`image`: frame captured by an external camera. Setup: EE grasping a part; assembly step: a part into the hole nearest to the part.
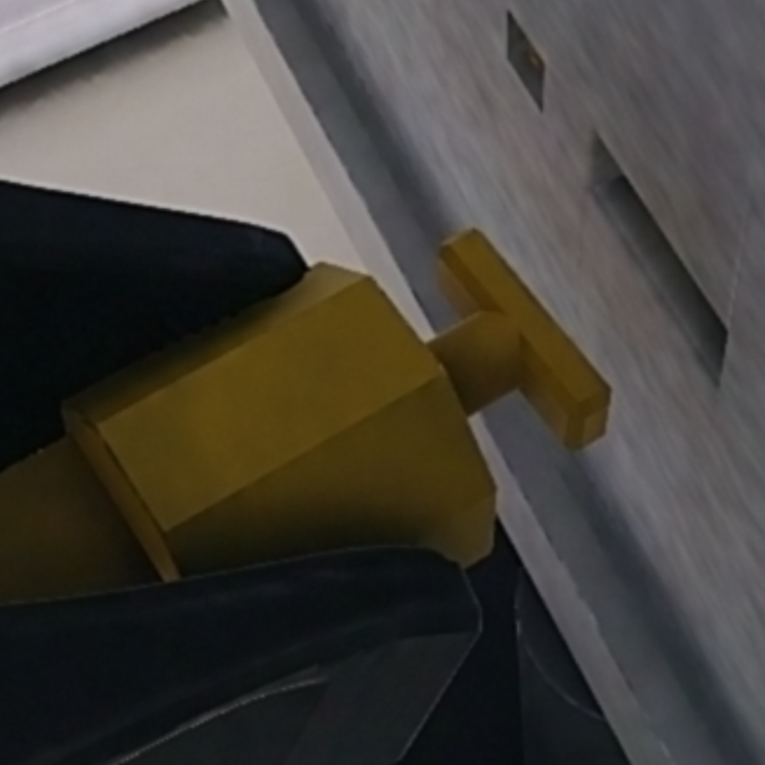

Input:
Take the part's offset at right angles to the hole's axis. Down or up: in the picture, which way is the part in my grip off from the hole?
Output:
down
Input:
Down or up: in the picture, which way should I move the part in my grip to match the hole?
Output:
up
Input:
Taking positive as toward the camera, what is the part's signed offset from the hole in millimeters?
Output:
-3 mm
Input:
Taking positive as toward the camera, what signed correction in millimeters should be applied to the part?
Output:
+3 mm
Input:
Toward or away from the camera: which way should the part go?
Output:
Toward the camera
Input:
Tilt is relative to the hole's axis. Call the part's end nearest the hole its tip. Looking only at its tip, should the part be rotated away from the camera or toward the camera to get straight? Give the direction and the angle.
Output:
Toward the camera, 5.7°
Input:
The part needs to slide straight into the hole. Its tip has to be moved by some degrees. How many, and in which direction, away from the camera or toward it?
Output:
5.7 degrees, toward the camera.
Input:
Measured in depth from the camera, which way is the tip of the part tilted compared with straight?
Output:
Away from the camera
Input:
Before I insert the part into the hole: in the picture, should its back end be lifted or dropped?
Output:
Lifted
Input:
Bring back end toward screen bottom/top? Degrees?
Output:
Toward screen top, 7.3°
